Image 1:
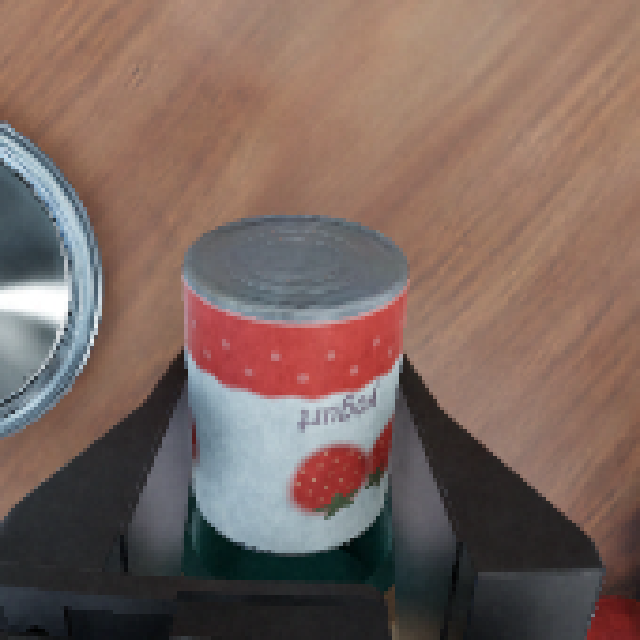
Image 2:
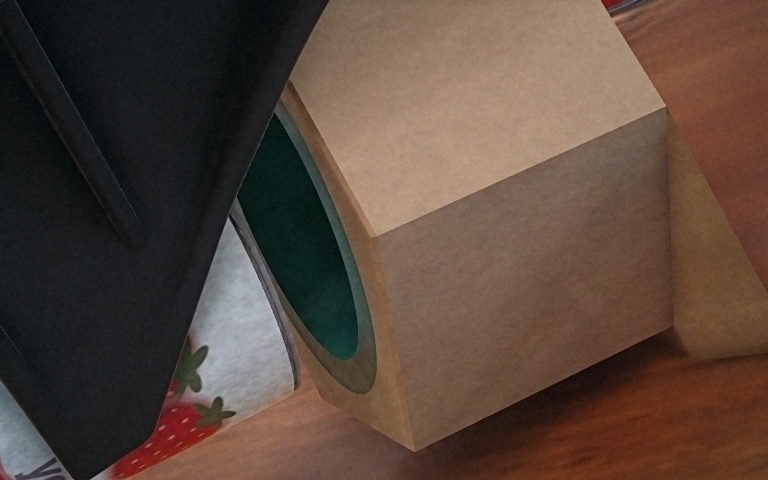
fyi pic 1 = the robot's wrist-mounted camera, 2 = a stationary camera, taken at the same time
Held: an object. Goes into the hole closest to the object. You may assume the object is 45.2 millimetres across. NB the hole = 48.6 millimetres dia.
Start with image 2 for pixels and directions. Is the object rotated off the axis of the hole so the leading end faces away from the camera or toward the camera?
toward
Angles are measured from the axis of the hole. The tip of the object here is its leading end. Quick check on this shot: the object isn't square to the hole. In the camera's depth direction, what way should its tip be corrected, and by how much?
Away from the camera, 2°
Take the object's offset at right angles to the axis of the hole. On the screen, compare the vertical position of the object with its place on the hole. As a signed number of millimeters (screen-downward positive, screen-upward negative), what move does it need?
-3 mm
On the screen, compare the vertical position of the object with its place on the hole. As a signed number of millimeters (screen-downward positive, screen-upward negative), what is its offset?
+3 mm
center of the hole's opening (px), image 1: [292, 524]
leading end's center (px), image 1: [289, 489]
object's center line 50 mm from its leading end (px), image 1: [295, 306]
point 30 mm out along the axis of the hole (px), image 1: [292, 432]
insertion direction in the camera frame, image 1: [0.01, 0.86, 0.50]
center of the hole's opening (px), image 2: [280, 211]
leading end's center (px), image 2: [231, 254]
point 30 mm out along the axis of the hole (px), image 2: [95, 292]
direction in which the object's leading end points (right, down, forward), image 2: [0.87, -0.43, 0.23]
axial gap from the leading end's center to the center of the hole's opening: 9 mm
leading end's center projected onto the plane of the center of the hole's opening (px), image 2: [287, 230]
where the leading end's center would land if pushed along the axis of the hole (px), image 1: [289, 515]
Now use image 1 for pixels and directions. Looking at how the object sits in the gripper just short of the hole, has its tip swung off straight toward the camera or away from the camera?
Its tip has swung 3° toward the camera.
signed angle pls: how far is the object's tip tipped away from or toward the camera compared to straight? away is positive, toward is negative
-3°
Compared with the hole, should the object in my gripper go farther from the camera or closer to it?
It should go closer to the camera.
